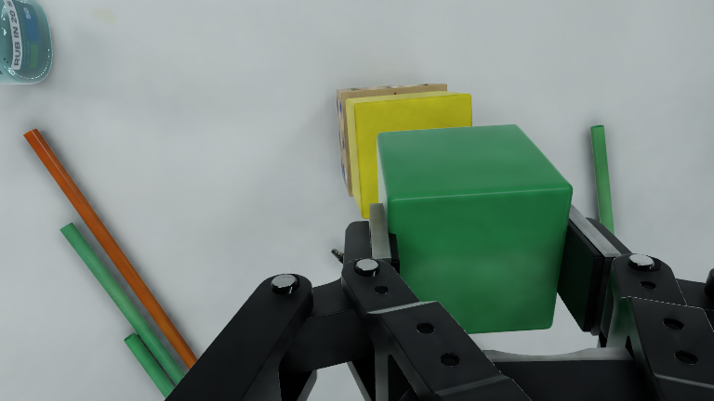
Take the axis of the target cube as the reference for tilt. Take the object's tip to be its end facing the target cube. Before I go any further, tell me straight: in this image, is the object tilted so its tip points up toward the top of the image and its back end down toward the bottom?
Yes
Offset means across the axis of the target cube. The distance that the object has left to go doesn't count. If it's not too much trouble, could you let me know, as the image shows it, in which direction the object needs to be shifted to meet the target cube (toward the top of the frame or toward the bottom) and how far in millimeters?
Toward the top of the frame, 7.0 mm
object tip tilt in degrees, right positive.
3
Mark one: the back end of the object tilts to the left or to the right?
left
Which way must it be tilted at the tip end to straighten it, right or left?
left
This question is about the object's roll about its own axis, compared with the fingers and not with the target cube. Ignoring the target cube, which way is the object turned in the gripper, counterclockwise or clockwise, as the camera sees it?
It's turned counterclockwise in the gripper.
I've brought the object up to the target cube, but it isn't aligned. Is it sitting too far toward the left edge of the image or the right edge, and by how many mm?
The right edge, 4.1 mm
